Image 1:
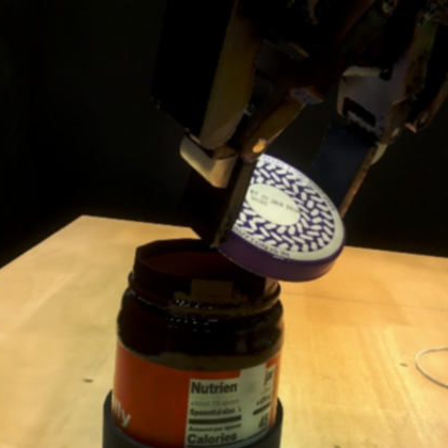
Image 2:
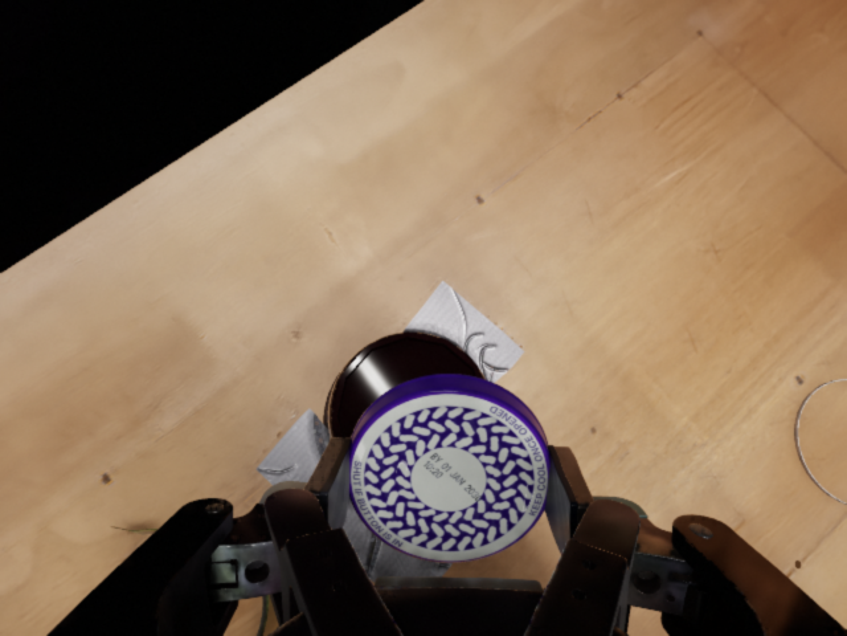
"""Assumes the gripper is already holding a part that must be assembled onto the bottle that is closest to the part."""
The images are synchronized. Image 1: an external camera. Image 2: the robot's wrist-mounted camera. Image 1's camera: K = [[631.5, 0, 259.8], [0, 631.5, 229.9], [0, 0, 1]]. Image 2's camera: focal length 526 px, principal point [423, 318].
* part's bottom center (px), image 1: [263, 219]
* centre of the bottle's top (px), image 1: [207, 257]
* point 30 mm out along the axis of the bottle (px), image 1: [214, 186]
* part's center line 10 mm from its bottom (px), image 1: [274, 201]
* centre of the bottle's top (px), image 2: [412, 410]
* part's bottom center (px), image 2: [448, 464]
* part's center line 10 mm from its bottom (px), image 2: [448, 483]
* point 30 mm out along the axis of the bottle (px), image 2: [415, 406]
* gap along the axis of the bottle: 19 mm
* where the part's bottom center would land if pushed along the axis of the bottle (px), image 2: [443, 461]
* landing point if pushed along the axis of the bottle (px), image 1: [258, 265]
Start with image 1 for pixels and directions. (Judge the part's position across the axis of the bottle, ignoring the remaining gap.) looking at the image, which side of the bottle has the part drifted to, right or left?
right
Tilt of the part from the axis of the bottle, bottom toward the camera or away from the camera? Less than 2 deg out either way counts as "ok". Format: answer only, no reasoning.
away
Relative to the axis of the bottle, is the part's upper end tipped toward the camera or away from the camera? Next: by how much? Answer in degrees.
toward, 26 deg
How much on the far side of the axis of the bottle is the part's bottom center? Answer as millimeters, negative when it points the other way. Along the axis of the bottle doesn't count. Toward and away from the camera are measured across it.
-4
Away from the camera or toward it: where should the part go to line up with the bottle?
Away from it
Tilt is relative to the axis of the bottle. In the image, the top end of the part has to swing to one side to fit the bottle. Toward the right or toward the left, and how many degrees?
Toward the left, 20°
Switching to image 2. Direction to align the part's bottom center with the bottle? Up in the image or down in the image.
up
